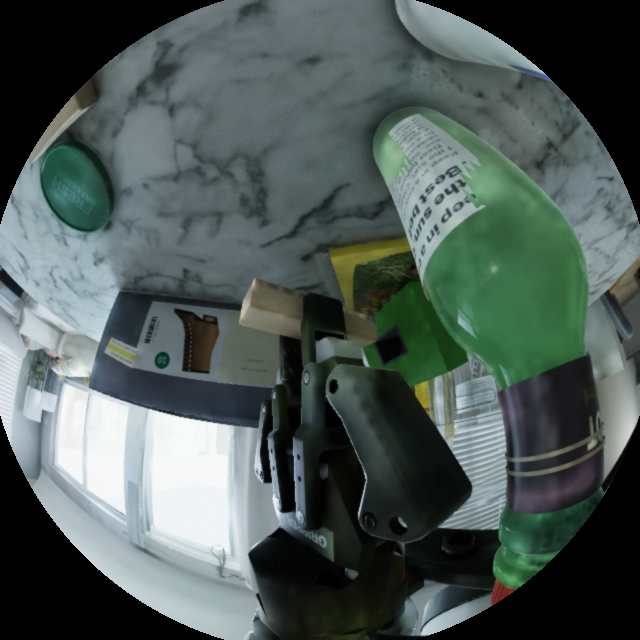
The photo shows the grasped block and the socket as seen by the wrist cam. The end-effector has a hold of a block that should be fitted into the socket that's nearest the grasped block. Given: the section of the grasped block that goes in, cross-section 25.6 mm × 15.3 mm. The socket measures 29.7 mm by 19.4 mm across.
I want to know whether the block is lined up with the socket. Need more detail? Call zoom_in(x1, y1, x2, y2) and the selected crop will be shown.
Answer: zoom_in(160, 240, 480, 560)
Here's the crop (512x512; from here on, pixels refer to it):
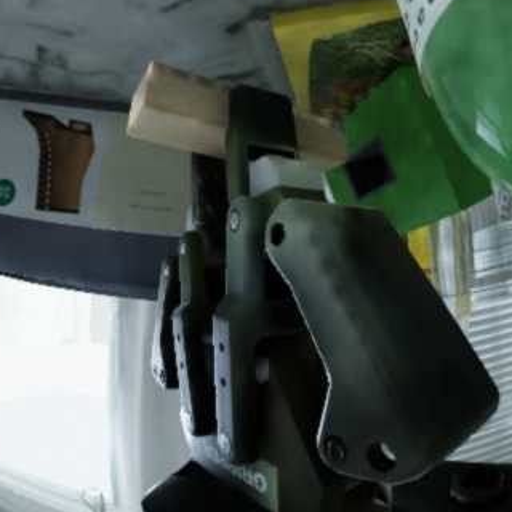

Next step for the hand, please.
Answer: Swing the block's back end 19.9° toward the bottom of the picture and 7.6° to the far side, pivoting on its leading end. Twist it 6.2° counterclockwise, as seen from its back end. Shift the block 11.8 mm toward the bottom of the picture and 19.8 mm to the far side. Then guide it straight in.

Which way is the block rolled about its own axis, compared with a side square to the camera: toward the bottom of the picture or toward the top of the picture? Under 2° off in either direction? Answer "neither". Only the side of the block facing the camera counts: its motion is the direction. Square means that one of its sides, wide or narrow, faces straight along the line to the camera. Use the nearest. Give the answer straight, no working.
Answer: up
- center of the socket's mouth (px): (366, 170)
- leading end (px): (326, 152)
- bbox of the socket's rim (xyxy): [344, 140, 392, 198]
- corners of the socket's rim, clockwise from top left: (344, 164), (376, 140), (392, 178), (357, 198)
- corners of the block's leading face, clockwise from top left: (307, 144), (346, 124), (349, 161), (307, 178)
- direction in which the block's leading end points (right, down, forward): [0.87, 0.23, 0.44]
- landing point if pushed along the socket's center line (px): (388, 139)
